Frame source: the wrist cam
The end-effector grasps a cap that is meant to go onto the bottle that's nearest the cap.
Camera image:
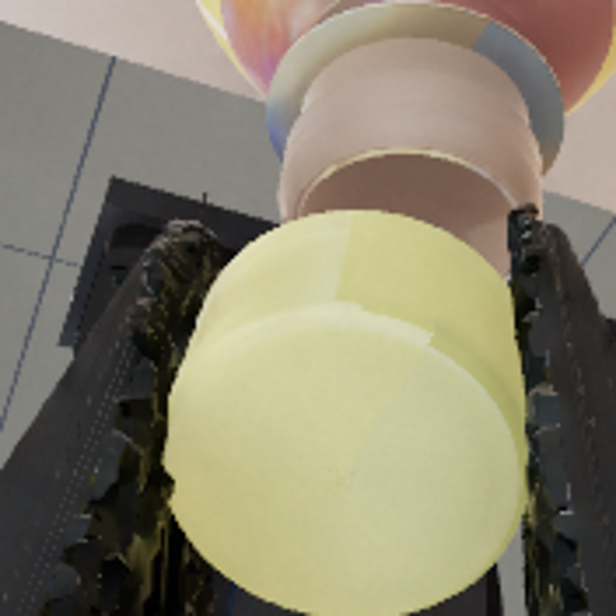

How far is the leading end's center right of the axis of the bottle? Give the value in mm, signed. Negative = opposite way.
-3
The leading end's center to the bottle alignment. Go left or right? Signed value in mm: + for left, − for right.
-3
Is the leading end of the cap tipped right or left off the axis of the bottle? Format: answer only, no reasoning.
right
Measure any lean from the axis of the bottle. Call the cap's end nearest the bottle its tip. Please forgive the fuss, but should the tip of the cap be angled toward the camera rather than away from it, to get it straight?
Yes
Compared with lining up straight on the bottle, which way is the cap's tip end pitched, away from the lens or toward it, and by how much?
Away from the lens, 21°
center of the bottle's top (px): [408, 232]
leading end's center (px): [364, 360]
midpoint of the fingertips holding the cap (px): [364, 256]
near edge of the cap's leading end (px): [378, 208]
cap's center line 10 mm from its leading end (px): [351, 426]
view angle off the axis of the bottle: 47 degrees
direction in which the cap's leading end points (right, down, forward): [0.06, -0.35, 0.93]
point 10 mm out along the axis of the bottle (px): [403, 310]
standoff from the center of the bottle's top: 17 mm
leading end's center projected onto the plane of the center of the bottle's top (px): [376, 224]
